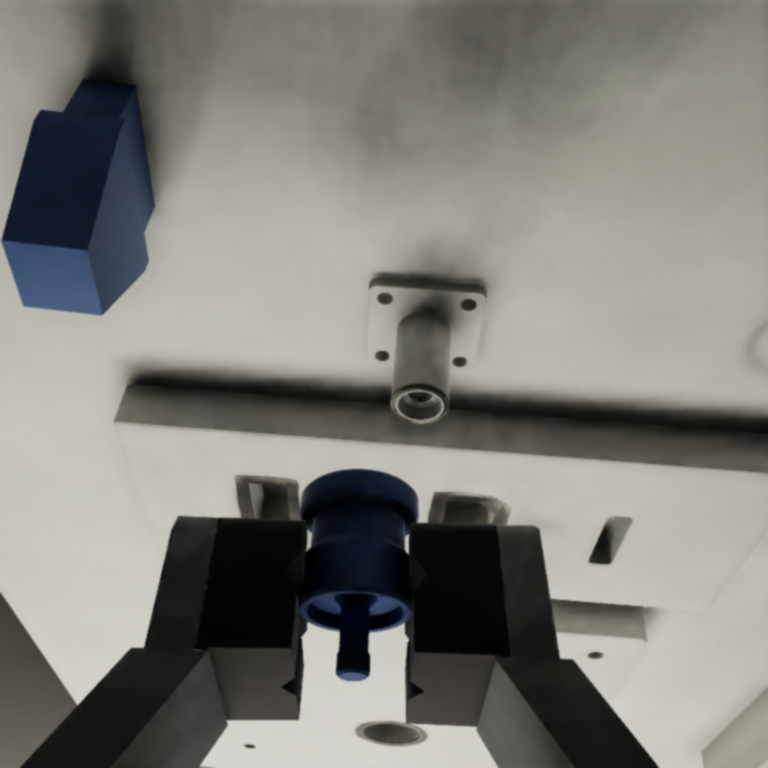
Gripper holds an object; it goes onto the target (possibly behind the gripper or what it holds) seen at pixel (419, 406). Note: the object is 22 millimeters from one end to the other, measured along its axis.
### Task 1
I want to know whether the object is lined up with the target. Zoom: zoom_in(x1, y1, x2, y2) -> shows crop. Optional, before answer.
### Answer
zoom_in(170, 290, 600, 720)
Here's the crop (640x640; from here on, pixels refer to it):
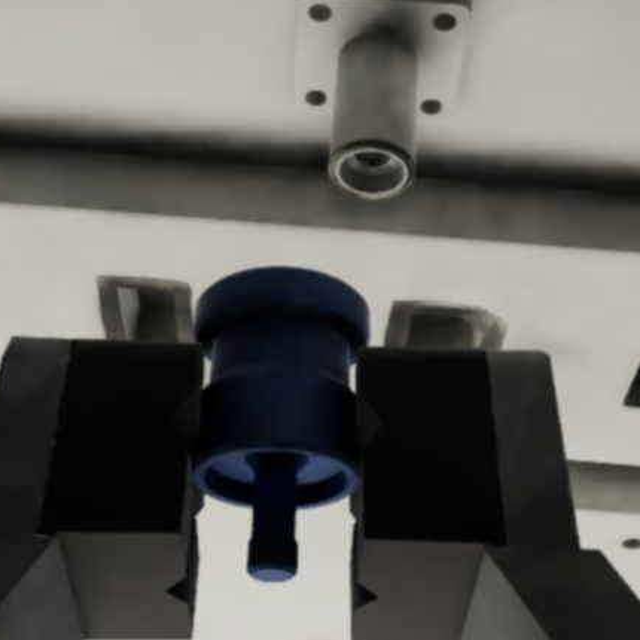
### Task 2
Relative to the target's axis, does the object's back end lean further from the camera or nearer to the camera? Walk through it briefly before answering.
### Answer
Leading end at (282, 308)
20 mm back along its center line: (273, 543)
If it were straight, that would be at (258, 536)
The difference has a component of 7.2 px further from the camera
At about 5.51 px/mm, that's 7.2 / 5.51 = 1.3 mm
Its back end leans asin(1.3 / 20) = 4° that way, so its leading end points nearer to the camera
Final answer: Further
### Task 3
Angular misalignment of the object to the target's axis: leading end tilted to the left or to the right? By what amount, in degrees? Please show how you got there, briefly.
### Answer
Leading end at (282, 308)
20 mm back along its center line: (273, 543)
If it were straight, that would be at (258, 536)
The difference has a component of 15.2 px to the right
At about 13.44 px/mm, that's 15.2 / 13.44 = 1.1 mm
Its back end leans asin(1.1 / 20) = 3° that way, so its leading end points to the left
Final answer: Left, 3°
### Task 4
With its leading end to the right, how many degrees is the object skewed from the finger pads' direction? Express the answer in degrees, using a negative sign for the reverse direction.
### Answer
0
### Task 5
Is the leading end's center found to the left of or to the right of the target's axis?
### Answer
Left
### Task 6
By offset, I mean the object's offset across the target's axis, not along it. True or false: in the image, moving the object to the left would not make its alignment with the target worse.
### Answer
False
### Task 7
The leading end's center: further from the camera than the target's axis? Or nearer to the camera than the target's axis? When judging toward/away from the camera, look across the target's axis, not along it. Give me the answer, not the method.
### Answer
Nearer
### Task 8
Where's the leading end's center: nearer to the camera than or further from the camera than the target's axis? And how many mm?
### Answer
Nearer, 1.9 mm
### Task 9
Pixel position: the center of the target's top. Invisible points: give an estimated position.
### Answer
(371, 173)
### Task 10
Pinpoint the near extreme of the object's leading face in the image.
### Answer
(284, 263)
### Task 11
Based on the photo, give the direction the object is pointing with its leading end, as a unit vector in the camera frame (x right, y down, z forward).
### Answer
[0.02, -0.79, 0.61]
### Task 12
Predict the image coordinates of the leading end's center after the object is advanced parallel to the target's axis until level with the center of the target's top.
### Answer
(299, 154)
